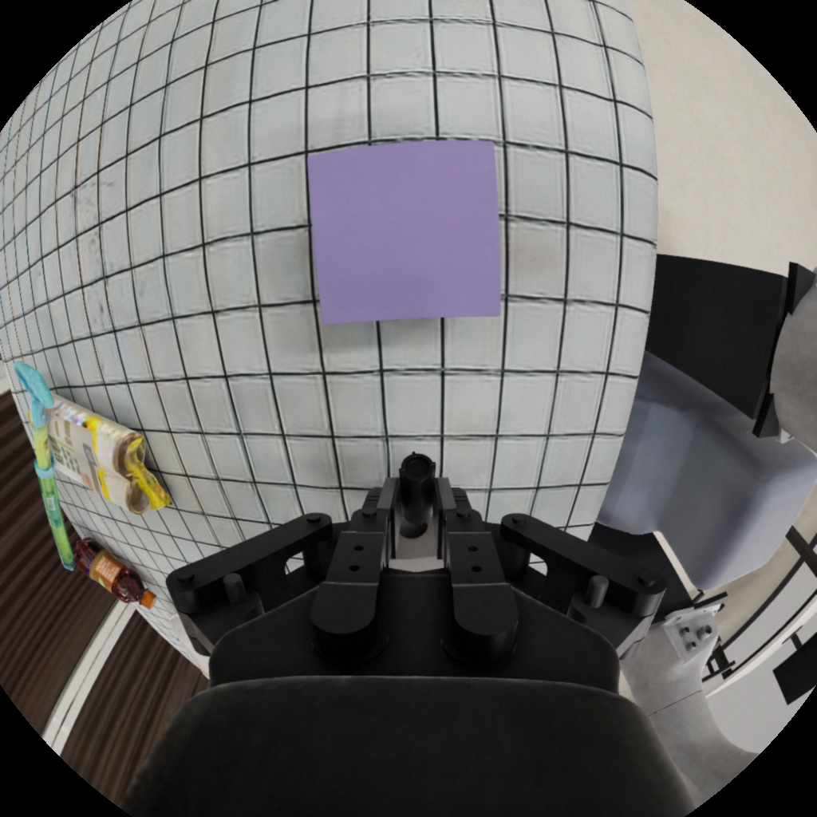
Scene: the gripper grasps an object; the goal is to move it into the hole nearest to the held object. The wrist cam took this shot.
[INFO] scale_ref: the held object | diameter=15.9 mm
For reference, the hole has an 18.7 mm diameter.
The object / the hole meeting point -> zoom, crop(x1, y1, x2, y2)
crop(340, 450, 480, 590)
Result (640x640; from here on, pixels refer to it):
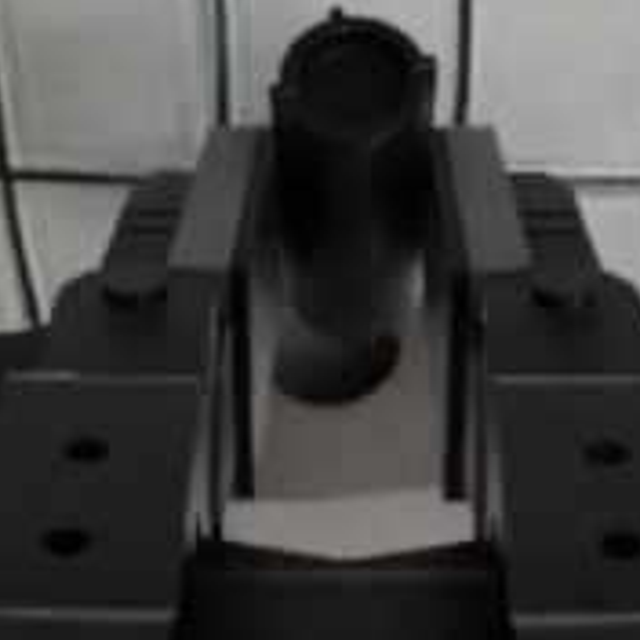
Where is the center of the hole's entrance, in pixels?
(328, 336)
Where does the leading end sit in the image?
(353, 277)
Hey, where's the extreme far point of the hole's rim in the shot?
(316, 271)
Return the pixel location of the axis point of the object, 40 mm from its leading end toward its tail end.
(353, 86)
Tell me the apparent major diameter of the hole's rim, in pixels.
149 px
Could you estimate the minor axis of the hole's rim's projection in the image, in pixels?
135 px
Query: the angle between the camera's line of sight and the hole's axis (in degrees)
23 deg
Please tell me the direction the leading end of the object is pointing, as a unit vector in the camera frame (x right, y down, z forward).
[0.02, 0.68, 0.73]
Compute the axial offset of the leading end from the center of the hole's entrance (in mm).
21.9 mm
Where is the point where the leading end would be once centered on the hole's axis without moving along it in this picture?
(313, 263)
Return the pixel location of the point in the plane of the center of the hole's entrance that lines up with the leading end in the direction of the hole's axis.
(364, 350)
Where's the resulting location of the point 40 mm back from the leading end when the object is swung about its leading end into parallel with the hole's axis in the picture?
(325, 93)
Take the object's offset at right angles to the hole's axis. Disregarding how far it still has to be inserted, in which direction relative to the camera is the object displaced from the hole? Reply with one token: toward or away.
toward
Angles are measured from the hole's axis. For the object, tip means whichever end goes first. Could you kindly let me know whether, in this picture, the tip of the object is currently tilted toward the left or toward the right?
The tip is tilted toward the left.
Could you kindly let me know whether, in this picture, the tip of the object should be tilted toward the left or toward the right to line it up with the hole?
The tip should be tilted toward the right.
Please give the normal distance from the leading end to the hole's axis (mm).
4.9 mm
